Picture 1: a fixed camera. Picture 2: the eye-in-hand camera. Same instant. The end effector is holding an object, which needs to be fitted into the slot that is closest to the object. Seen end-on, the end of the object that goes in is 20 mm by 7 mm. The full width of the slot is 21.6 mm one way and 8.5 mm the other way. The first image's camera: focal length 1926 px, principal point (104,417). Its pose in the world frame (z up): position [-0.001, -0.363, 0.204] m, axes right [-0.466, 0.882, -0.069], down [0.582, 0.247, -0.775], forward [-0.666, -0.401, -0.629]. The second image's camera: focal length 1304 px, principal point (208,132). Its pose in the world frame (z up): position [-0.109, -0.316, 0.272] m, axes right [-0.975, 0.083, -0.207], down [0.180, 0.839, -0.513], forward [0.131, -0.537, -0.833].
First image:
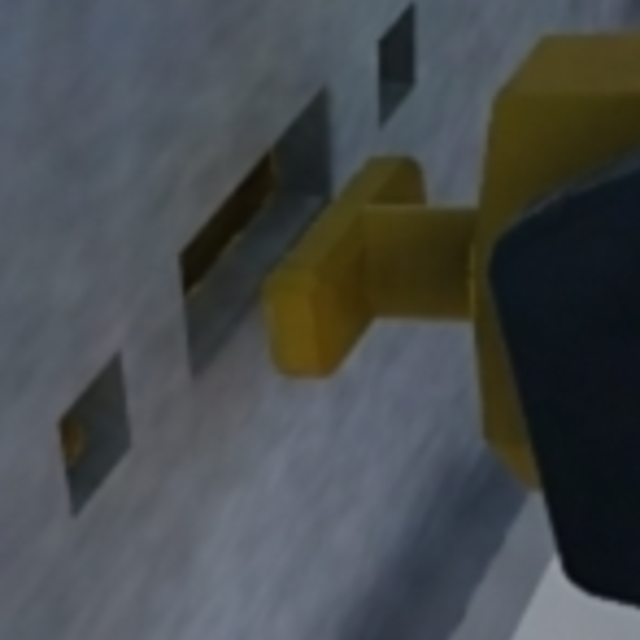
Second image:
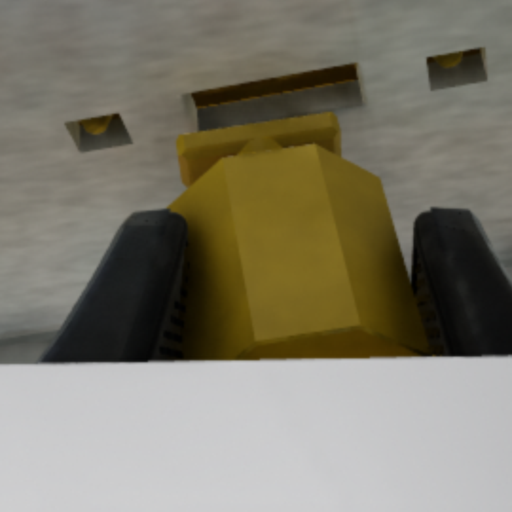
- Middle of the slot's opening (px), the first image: (264,227)
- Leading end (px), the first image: (317,261)
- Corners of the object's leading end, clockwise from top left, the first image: (361,150), (373,247), (268,383), (252,276)
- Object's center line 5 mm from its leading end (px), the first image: (393,262)
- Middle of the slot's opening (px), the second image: (274,102)
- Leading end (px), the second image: (256,137)
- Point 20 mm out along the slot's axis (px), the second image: (290,239)
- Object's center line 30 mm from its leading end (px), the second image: (297,335)
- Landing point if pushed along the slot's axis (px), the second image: (253,105)
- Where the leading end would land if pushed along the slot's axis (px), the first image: (246,247)
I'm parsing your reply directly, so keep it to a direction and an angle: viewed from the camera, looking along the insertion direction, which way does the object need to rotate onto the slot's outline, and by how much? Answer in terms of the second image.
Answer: counterclockwise 8°
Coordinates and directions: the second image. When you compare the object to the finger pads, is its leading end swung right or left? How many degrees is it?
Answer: Left, 9 degrees
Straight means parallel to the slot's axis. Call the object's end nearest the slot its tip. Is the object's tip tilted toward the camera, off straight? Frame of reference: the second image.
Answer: No.
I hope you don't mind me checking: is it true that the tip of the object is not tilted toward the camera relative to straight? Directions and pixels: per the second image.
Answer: Yes
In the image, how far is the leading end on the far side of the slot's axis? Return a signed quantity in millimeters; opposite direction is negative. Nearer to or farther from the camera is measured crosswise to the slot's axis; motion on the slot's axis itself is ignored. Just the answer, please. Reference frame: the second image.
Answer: 0.1
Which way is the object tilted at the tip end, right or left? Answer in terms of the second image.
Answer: Left
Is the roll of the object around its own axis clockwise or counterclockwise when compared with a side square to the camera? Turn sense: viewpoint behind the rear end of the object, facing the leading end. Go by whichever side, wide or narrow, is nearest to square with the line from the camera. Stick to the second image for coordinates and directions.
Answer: Clockwise
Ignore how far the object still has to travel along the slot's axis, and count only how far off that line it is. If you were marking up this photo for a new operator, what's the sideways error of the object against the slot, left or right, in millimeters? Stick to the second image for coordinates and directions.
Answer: Left, 2.8 mm
